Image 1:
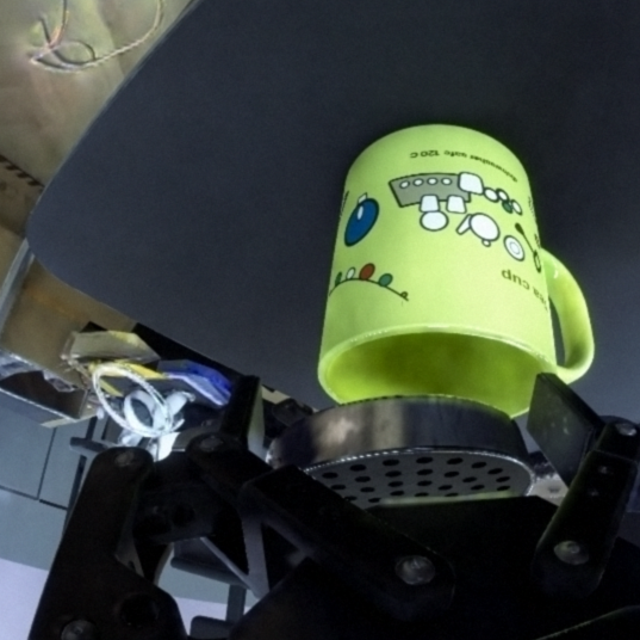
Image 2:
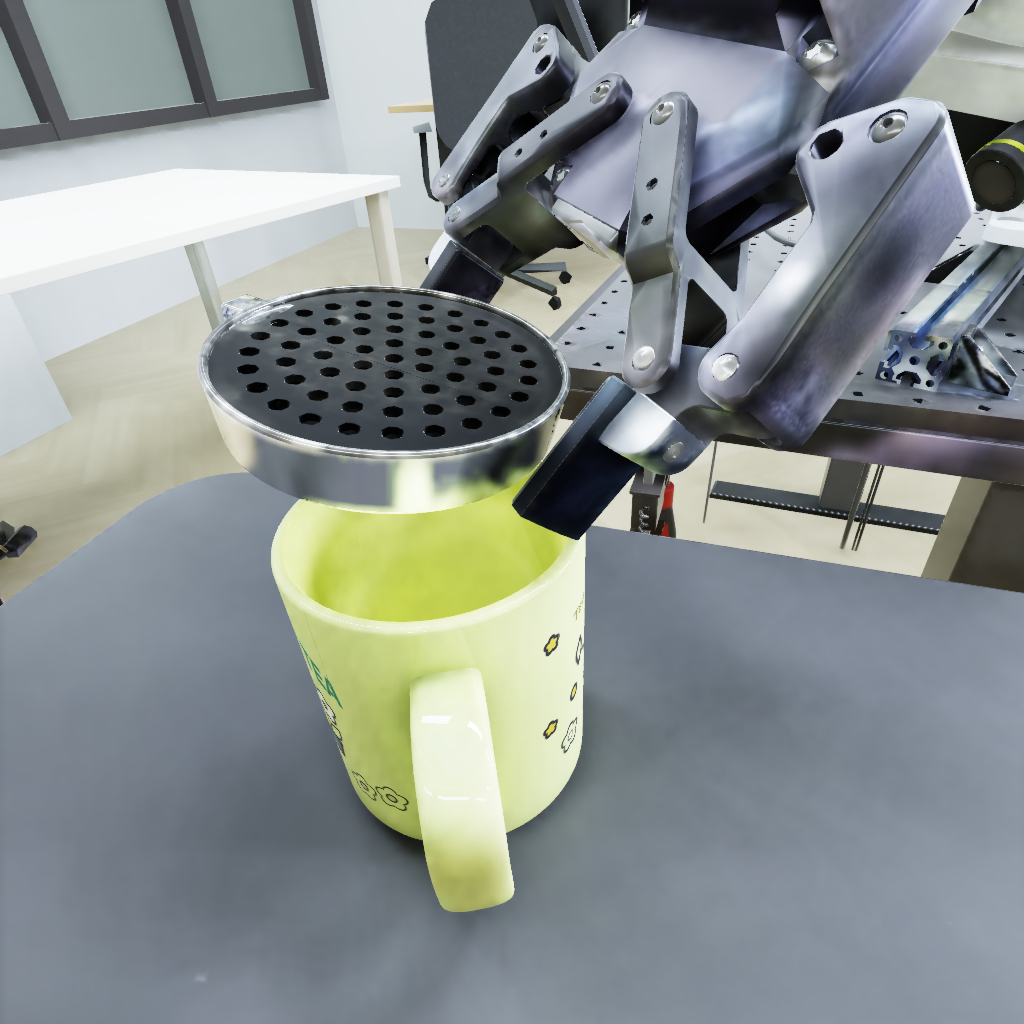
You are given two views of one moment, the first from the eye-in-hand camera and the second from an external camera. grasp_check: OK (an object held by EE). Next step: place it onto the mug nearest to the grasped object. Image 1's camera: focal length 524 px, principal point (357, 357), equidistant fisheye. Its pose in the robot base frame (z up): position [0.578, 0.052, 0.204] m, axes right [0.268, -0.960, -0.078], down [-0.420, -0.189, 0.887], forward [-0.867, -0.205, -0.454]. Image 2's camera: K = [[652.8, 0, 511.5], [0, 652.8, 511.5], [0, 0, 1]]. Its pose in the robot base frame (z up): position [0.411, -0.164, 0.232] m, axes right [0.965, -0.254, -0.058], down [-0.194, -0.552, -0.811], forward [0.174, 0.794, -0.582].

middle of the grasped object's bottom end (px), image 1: (394, 455)
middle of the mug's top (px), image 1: (438, 388)
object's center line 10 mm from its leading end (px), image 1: (397, 483)
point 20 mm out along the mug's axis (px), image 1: (437, 442)
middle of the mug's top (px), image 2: (430, 517)
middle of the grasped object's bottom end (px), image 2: (394, 414)
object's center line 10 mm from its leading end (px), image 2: (394, 381)
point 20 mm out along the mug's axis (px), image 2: (419, 454)
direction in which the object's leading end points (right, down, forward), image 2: [-0.12, 0.77, 0.62]
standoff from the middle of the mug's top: 0.0257 m
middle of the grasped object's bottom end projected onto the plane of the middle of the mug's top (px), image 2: (408, 493)
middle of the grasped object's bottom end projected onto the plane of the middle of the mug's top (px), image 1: (398, 386)

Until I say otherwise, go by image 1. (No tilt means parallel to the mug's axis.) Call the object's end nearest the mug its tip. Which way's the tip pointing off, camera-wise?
Away from the camera.

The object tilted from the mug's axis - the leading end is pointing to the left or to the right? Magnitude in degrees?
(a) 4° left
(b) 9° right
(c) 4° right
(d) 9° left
d

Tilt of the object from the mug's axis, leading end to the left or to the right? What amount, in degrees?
9° left

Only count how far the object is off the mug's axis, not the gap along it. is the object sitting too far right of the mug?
no

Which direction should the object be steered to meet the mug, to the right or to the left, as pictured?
It should be steered to the right.
